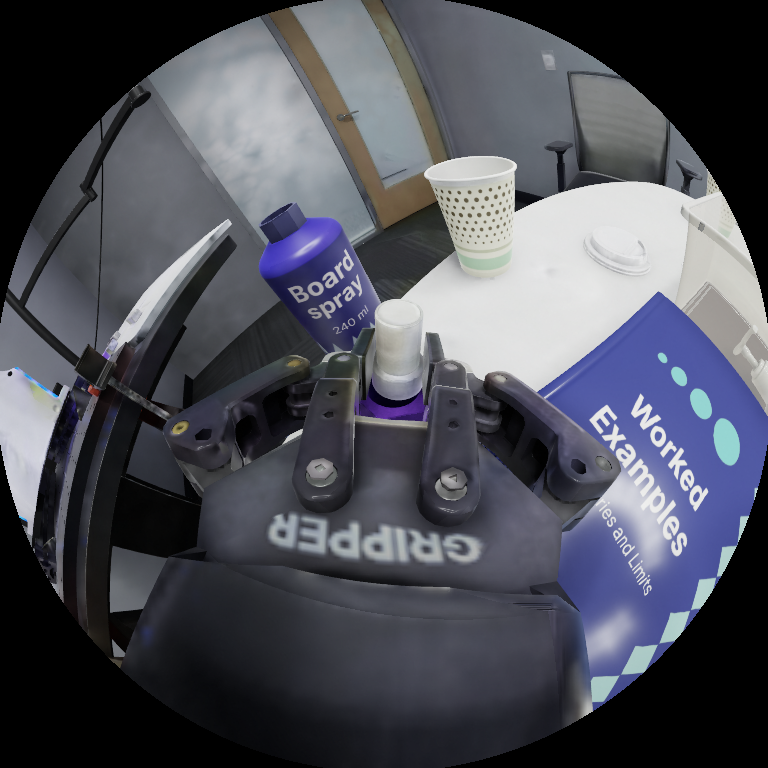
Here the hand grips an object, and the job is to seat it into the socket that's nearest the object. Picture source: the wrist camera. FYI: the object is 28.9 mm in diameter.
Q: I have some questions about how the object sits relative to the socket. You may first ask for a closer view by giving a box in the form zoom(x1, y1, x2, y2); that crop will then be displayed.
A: zoom(290, 280, 470, 460)
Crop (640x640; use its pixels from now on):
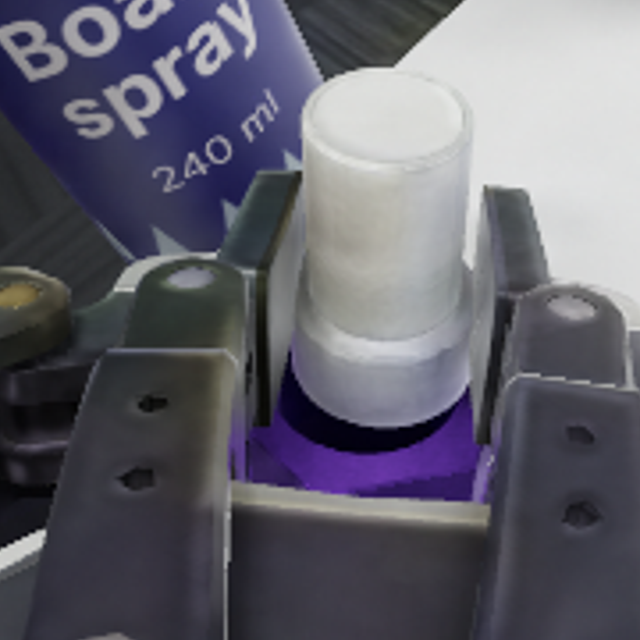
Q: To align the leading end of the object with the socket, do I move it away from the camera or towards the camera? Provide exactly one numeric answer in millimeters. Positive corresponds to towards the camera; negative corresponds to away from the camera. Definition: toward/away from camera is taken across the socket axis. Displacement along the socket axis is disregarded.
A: 3
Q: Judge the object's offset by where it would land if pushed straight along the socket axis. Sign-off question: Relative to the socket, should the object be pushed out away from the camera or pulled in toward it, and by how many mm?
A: In toward the camera, 3 mm
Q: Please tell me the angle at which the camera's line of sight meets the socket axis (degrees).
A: 42
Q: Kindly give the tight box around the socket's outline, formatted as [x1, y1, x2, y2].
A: [270, 312, 461, 453]
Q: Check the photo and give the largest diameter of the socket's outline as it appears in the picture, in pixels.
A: 192
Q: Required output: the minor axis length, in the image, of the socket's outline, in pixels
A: 141
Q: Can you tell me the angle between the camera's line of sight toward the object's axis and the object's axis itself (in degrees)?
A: 39
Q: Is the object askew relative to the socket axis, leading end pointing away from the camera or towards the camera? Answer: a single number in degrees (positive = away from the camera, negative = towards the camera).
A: 4
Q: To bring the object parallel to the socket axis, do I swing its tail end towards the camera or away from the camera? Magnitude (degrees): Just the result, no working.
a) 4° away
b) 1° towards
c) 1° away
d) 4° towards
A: a
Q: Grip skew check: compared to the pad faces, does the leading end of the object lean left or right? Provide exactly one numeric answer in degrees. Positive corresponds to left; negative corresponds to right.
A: -1
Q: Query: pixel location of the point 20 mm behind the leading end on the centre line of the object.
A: [385, 265]
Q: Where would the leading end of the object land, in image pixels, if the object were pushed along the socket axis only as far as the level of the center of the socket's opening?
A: [382, 365]
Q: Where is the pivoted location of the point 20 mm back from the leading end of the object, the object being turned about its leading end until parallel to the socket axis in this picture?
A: [385, 258]
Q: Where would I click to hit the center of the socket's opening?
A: [365, 378]
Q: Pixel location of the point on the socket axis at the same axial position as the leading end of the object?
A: [365, 367]
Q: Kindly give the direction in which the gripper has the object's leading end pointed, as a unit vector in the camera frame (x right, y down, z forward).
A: [0.02, 0.62, 0.79]
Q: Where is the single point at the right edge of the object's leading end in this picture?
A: [474, 356]
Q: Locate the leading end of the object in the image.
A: [383, 354]
